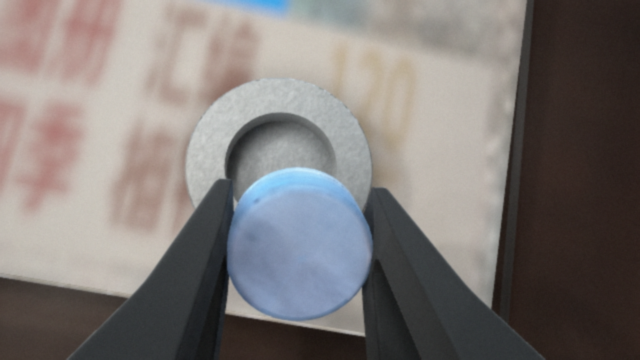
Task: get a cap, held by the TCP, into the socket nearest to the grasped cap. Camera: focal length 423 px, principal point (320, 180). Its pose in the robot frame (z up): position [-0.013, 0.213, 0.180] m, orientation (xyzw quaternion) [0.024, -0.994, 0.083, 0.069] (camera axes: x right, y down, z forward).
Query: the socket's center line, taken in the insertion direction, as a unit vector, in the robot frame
[0.00, 0.00, -1.00]
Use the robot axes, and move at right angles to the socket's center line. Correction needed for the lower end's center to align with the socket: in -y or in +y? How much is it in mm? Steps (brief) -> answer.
Move right ≈ -2.3 mm, along [-1.00, -0.04, 0.00]
Move down in the image ≈ -21.5 mm, along [-0.04, 1.00, 0.00]
y: -2.3 × -0.04 + -21.5 × 1.0 = -21.4 mm
Answer: -y, 21.4 mm
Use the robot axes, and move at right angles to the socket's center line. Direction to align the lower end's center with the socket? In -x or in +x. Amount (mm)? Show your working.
Move right ≈ -2.3 mm, along [-1.00, -0.04, 0.00]
Move down in the image ≈ -21.5 mm, along [-0.04, 1.00, 0.00]
x: -2.3 × -1.0 + -21.5 × -0.04 = 3.2 mm
Answer: +x, 3.2 mm
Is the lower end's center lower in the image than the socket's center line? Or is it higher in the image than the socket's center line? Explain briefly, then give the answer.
Lower end at (297, 229), socket at (281, 166)
Gap along the axis ≈ 32.0 mm
Pushed straight in, it lands at (288, 234)
Its miss has a component of 67.9 px down in the image
Scale that way ≈ 3.15 px/mm
Offset = 67.9 / 3.15 = 21.6 mm
Answer: Lower
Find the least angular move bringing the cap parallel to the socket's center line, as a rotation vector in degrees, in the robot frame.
[24, -1, 0]
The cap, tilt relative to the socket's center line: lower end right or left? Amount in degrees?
Right, 1°
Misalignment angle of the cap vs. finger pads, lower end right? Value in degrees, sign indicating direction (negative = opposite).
0
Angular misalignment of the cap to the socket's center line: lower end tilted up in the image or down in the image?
Up
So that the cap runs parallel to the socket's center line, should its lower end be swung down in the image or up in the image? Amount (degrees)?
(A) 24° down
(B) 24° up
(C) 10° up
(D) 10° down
A
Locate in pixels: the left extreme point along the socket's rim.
(224, 164)
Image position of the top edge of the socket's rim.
(282, 112)
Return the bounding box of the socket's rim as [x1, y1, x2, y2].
[224, 112, 336, 222]
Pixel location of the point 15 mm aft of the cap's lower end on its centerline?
(300, 256)
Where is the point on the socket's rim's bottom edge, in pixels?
(280, 222)
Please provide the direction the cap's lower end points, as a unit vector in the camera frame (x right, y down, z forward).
[-0.10, -0.26, 0.96]
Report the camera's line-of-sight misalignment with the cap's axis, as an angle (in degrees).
22°
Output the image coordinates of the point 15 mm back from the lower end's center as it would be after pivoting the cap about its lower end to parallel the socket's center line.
(303, 225)
